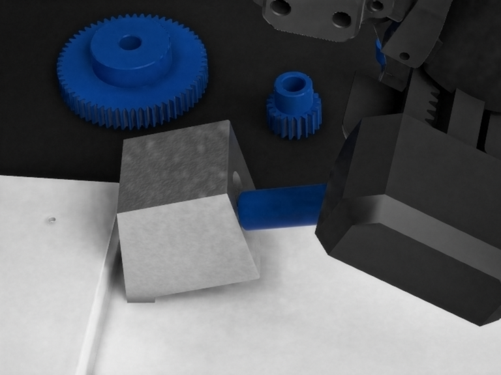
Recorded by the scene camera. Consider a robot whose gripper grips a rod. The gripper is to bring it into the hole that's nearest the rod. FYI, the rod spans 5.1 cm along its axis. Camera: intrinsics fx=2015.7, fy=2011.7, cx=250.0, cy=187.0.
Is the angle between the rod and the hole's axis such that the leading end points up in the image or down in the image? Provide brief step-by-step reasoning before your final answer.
Leading end at (244, 211)
20 mm back along its center line: (296, 206)
If it were straight, that would be at (298, 201)
The difference has a component of 4.8 px down in the image
At about 2.82 px/mm, that's 4.8 / 2.82 = 1.7 mm
Its rear end leans asin(1.7 / 20) = 5° that way, so its leading end points up in the image
=> up
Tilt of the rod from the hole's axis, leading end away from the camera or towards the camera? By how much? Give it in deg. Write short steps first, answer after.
Leading end at (244, 211)
20 mm back along its center line: (296, 206)
If it were straight, that would be at (298, 201)
The difference has a component of 1.9 px towards the camera
At about 0.5 px/mm, that's 1.9 / 0.5 = 3.8 mm
Its rear end leans asin(3.8 / 20) = 11° that way, so its leading end points away from the camera
=> away, 11°
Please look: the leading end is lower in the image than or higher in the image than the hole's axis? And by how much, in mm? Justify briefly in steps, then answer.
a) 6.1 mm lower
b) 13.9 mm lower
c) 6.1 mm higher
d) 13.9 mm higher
Leading end at (244, 211), hole at (239, 194)
Gap along the axis ≈ 1.6 mm
Pushed straight in, it lands at (239, 212)
Its miss has a component of 17.0 px down in the image
Scale that way ≈ 2.78 px/mm
Offset = 17.0 / 2.78 = 6.1 mm
=> a
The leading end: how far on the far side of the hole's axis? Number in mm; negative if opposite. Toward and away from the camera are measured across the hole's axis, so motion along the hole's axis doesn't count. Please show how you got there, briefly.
Leading end at (244, 211), hole at (239, 194)
Gap along the axis ≈ 1.6 mm
Pushed straight in, it lands at (239, 212)
Its miss has a component of 2.9 px towards the camera
Scale that way ≈ 0.57 px/mm
Offset = 2.9 / 0.57 = 5.1 mm
=> -5.1
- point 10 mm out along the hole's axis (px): (266, 189)
